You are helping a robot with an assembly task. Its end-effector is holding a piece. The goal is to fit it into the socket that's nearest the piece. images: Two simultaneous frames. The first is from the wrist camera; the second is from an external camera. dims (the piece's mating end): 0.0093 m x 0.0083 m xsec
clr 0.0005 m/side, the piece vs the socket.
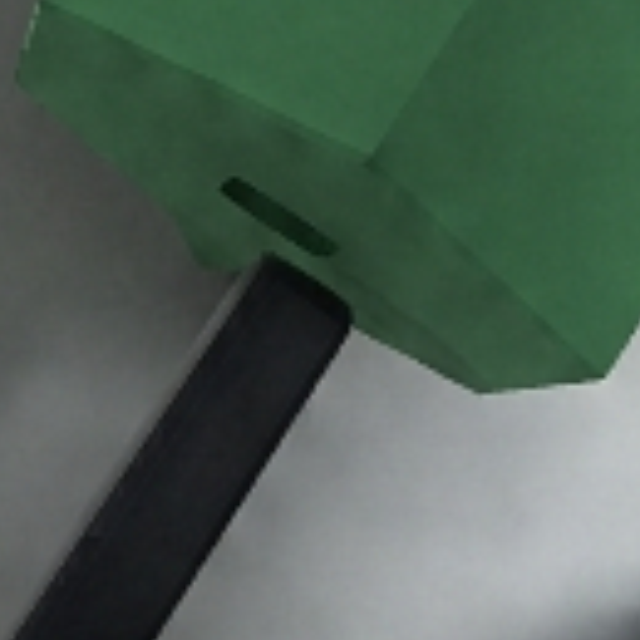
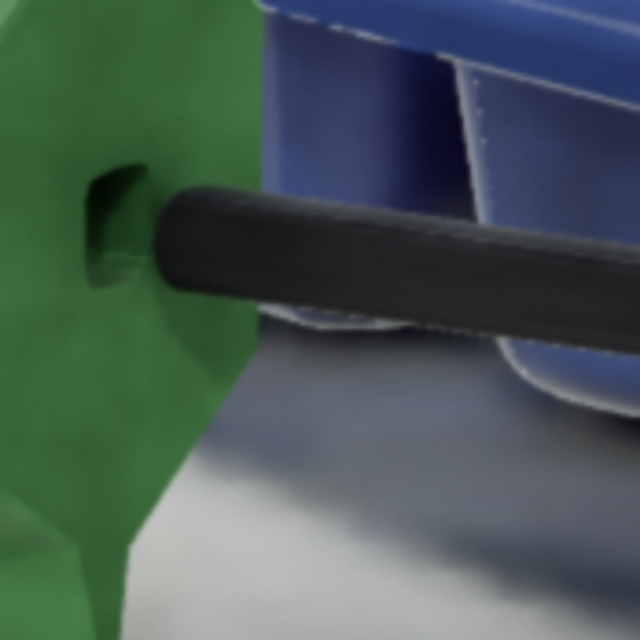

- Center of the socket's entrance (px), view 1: [278, 218]
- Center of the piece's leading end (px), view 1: [311, 277]
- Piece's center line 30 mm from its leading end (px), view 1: [101, 597]
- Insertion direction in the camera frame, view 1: [0.56, -0.82, 0.10]
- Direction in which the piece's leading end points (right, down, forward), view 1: [0.55, -0.83, 0.06]
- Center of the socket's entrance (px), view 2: [117, 226]
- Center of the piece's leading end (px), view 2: [171, 233]
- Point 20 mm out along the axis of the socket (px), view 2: [350, 252]
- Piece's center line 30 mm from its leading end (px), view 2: [523, 287]
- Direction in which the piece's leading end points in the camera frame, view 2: [-0.87, -0.15, 0.47]
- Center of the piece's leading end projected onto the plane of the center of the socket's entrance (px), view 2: [147, 230]
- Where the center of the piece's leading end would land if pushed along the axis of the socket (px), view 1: [326, 254]
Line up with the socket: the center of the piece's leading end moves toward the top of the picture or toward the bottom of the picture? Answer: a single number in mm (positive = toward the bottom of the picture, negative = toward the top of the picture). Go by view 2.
-0.1
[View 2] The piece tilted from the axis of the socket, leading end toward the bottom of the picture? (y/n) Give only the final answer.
No
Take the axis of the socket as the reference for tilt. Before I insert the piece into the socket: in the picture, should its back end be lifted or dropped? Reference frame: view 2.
Lifted
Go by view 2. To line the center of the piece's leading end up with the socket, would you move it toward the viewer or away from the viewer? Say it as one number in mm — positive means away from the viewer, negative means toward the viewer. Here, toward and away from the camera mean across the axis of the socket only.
-4.9
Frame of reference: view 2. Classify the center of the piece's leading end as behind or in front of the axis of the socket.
Behind
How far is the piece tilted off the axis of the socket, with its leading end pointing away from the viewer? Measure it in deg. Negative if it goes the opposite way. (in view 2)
-1
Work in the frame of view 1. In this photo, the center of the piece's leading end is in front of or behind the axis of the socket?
Behind
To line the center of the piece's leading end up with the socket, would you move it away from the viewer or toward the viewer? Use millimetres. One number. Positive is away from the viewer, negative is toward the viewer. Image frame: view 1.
-1.7
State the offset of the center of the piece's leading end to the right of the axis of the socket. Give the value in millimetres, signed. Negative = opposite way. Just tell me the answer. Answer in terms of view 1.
4.6
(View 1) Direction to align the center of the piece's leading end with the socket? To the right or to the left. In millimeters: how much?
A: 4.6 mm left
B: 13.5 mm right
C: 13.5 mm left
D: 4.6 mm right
A
